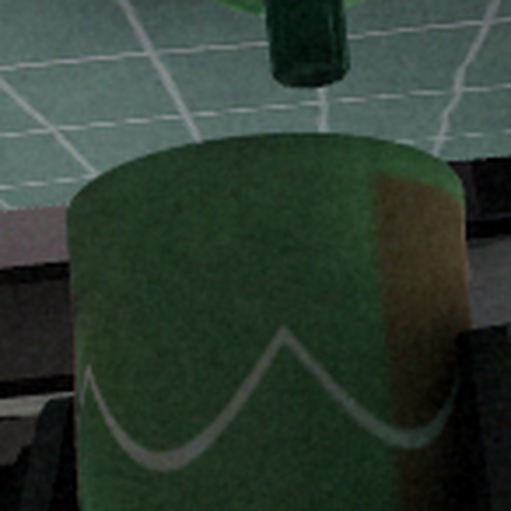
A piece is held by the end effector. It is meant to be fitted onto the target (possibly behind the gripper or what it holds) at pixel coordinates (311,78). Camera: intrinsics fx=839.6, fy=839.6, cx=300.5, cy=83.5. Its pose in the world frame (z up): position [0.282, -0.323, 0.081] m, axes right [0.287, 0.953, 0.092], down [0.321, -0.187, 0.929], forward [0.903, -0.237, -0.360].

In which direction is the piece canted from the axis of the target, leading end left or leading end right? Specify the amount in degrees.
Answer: 0°
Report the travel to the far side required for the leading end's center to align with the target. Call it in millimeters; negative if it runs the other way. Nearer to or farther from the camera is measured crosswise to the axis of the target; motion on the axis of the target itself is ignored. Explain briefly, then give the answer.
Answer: Leading end at (266, 209), target at (311, 78)
Gap along the axis ≈ 22.5 mm
Pushed straight on, it lands at (256, 75)
Its miss has a component of 7.2 px to the near side
Scale that way ≈ 2.21 px/mm
Offset = 7.2 / 2.21 = 3.3 mm
Answer: 3.3
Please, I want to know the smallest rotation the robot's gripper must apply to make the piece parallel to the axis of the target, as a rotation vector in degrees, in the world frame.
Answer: [2, 6, 0]
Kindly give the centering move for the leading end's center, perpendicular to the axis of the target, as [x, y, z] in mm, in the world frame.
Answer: [5.6, 7.9, 0.0]
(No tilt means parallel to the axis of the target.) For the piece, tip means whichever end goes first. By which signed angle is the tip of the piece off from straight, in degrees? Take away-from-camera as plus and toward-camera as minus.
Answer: +6°
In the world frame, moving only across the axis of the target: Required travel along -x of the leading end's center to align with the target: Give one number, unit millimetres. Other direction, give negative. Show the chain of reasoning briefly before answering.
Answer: Move right ≈ 9.1 mm, along [0.27, 0.96, 0.00]
Move to the far side ≈ 3.3 mm, along [0.96, -0.27, 0.00]
x: 9.1 × 0.27 + 3.3 × 0.96 = 5.6 mm
Answer: -5.6
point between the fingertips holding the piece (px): (285, 405)
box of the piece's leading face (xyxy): [65, 129, 460, 263]
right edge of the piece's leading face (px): (459, 191)
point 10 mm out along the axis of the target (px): (316, 134)
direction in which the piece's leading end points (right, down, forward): [-0.09, -0.89, 0.45]
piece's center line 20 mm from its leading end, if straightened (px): (277, 342)
